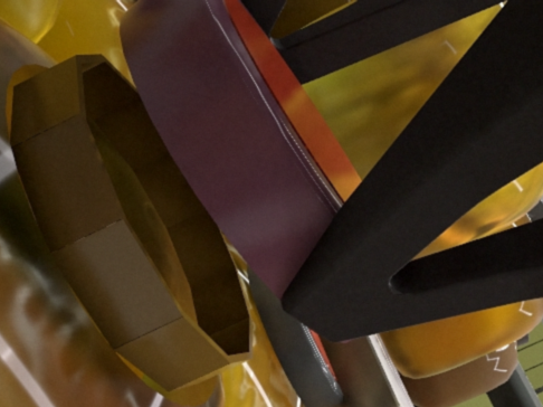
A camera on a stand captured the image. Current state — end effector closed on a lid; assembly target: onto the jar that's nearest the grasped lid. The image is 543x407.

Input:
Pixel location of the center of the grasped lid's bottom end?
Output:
[256, 178]

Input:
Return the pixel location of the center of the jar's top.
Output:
[179, 210]

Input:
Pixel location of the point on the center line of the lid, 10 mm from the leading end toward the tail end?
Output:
[298, 149]

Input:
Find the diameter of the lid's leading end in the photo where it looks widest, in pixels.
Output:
399

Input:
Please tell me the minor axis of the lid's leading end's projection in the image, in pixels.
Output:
89

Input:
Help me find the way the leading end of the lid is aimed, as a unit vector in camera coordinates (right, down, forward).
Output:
[-0.83, 0.51, 0.22]

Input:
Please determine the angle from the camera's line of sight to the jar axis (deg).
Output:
77

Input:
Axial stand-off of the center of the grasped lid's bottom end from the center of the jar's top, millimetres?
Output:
15 mm

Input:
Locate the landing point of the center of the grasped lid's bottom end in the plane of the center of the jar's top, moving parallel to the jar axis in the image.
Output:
[186, 212]

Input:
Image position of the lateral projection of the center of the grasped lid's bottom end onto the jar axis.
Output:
[252, 175]

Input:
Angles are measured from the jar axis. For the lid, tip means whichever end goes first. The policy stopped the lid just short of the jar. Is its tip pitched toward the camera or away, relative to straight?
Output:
Its tip is pitched away from the camera.

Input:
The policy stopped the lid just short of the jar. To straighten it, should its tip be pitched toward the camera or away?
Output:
Its tip should be pitched toward the camera.

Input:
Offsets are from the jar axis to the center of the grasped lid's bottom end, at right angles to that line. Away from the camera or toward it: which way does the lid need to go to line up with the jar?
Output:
toward

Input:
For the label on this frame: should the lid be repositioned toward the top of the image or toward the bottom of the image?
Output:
Top

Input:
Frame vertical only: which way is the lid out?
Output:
Toward the bottom

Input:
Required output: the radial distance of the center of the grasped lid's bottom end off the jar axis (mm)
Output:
4
